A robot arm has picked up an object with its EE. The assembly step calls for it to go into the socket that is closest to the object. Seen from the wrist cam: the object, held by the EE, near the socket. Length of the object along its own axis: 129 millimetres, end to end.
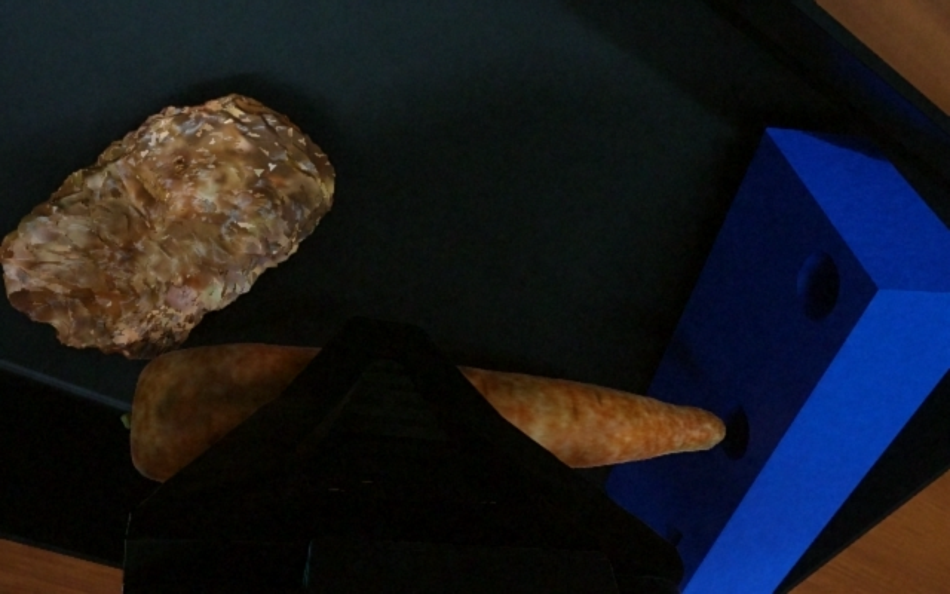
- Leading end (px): (724, 429)
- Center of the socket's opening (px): (733, 430)
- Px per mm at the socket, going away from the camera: 2.2
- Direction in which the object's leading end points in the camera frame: [0.95, 0.07, 0.29]
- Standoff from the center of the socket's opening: 1.4 mm
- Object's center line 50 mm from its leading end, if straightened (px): (513, 426)
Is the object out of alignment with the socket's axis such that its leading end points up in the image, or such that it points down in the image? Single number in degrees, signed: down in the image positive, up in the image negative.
0
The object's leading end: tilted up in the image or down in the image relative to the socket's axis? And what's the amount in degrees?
0°
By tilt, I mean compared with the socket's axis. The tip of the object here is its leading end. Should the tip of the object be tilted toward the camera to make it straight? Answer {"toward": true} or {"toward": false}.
{"toward": true}
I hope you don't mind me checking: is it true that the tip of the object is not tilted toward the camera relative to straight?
Yes
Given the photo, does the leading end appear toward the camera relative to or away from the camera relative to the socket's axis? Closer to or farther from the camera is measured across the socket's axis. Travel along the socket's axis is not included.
Away
